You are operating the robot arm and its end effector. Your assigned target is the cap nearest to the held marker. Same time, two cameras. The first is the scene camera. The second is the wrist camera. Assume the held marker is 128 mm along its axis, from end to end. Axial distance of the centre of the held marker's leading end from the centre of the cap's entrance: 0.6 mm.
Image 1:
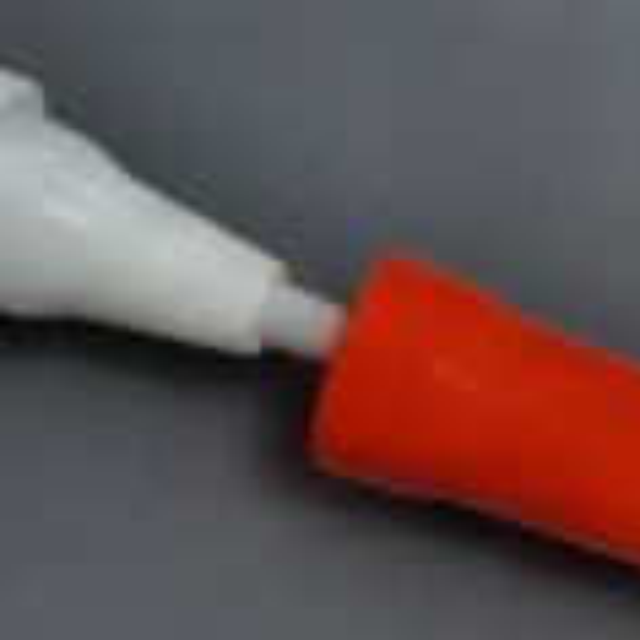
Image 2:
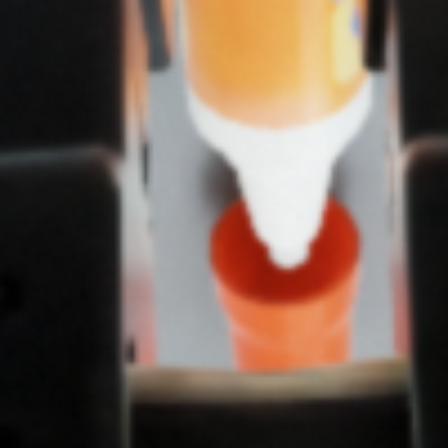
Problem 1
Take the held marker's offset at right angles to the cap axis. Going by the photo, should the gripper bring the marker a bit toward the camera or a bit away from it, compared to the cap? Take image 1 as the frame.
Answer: A bit away from the camera, 2 mm.

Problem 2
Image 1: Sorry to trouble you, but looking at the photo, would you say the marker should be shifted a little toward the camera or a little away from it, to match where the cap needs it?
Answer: away

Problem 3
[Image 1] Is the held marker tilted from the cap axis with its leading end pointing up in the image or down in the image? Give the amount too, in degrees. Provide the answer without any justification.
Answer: 0°
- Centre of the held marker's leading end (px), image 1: (346, 340)
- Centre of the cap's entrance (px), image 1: (356, 358)
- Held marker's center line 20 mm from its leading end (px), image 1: (42, 222)
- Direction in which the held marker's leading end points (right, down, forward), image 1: [0.93, 0.36, 0.06]
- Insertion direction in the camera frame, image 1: [0.93, 0.35, 0.06]
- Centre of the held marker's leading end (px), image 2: (289, 256)
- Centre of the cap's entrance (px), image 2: (284, 244)
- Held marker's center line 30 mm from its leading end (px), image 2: (277, 46)
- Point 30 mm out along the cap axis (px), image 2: (270, 34)
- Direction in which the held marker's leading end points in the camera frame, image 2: [0.01, 0.66, 0.75]
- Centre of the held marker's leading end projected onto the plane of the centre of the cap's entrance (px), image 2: (289, 260)
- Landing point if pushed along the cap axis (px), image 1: (356, 344)
